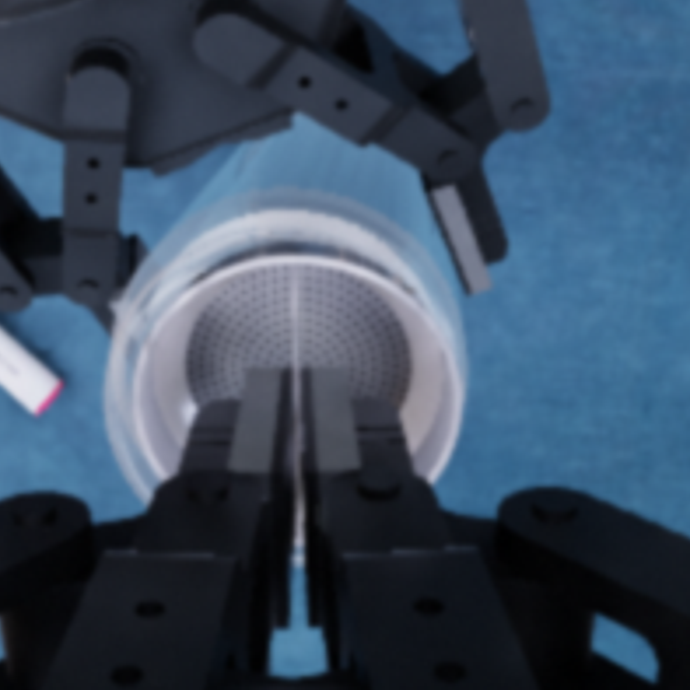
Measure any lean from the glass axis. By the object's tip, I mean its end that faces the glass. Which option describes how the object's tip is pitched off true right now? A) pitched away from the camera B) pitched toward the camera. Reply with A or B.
B

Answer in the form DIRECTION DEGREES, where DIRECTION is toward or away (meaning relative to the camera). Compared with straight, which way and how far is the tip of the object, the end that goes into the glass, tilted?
toward 3

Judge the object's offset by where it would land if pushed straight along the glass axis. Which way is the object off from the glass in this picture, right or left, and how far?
Right, 1.8 mm

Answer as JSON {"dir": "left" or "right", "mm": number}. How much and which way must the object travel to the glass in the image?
{"dir": "left", "mm": 1.8}

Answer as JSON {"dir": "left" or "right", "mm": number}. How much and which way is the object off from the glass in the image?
{"dir": "right", "mm": 1.8}

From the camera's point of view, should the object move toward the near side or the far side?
Toward the far side.

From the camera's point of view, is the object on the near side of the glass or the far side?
The near side.

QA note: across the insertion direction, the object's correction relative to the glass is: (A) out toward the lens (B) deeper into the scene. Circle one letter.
B

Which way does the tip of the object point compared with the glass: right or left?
Left

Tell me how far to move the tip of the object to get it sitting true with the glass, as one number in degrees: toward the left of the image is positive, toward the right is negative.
-5°

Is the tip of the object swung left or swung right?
It's swung left.
